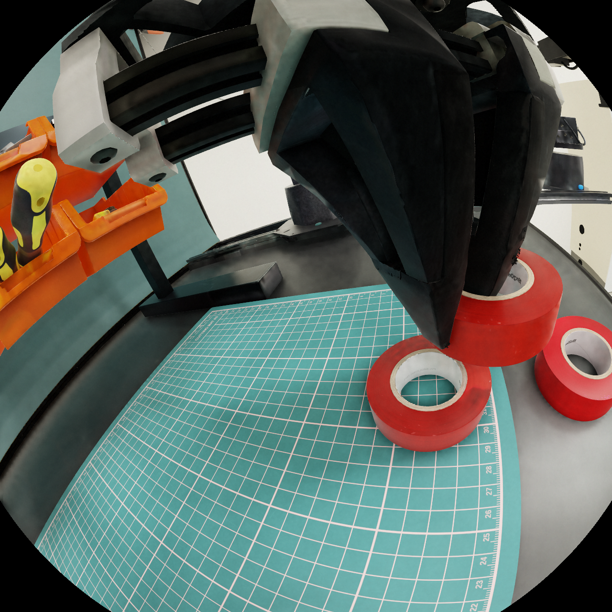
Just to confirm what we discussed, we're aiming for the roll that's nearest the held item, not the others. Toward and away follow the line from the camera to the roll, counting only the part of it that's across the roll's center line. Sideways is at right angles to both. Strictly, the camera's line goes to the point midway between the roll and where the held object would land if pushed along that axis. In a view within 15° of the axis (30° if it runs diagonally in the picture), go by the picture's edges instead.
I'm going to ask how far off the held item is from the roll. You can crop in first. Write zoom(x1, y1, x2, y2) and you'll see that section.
zoom(312, 190, 612, 490)
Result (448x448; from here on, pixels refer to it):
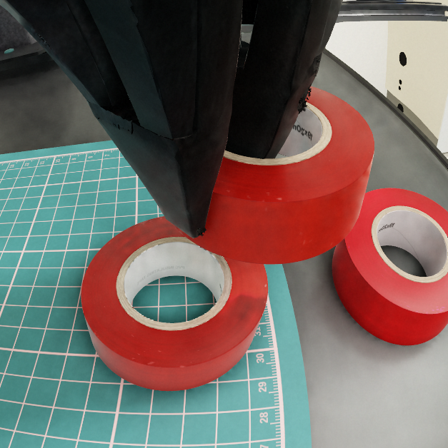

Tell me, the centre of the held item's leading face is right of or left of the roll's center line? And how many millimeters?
24 mm right

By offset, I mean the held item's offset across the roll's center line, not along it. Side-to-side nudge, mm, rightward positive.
-24 mm

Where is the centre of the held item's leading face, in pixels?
(260, 184)

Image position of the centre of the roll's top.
(174, 277)

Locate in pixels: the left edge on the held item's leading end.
(158, 184)

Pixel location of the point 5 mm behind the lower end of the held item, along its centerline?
(261, 169)

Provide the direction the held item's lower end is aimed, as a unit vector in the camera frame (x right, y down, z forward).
[0.35, 0.81, 0.47]

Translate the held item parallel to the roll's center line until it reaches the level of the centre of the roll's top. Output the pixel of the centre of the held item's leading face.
(251, 252)

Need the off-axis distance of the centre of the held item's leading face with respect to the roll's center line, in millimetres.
27
